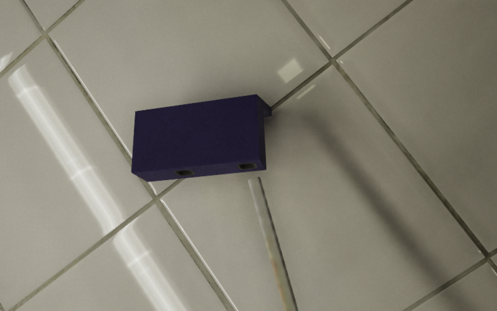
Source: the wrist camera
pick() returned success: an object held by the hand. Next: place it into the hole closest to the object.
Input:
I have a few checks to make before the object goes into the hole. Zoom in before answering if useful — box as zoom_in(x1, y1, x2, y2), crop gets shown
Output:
zoom_in(190, 140, 290, 240)
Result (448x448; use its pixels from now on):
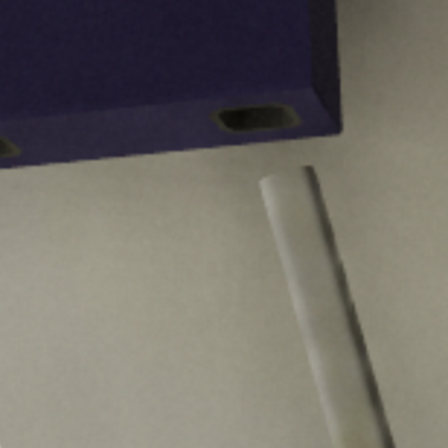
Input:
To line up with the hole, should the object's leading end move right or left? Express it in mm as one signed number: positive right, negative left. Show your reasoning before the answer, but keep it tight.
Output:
Leading end at [288, 180], hole at [255, 118]
Gap along the axis ≈ 5.1 mm
Pushed straight in, it lands at [286, 124]
Its miss has a component of 30.2 px right
Scale that way ≈ 11.53 px/mm
Offset = 30.2 / 11.53 = 2.6 mm
Final answer: -2.6
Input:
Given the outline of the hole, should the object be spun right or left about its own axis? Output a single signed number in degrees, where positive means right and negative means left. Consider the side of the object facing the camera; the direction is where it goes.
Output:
-2
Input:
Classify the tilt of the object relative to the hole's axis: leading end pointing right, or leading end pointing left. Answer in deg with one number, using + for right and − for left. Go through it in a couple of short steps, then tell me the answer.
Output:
Leading end at [288, 180]
10 mm back along its center line: [319, 287]
If it were straight, that would be at [293, 294]
The difference has a component of 25.8 px right
At about 11.88 px/mm, that's 25.8 / 11.88 = 2.2 mm
Its tail end leans asin(2.2 / 10) = 13° that way, so its leading end points left
Final answer: -13
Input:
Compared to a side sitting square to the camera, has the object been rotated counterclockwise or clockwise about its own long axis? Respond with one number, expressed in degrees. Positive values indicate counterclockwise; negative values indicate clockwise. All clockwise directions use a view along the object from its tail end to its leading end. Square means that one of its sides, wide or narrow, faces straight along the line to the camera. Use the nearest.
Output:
5
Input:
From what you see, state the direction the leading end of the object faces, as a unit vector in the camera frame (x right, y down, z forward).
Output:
[-0.25, -0.88, 0.41]
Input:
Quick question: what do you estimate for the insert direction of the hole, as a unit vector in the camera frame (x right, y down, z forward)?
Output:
[-0.04, -0.94, 0.34]
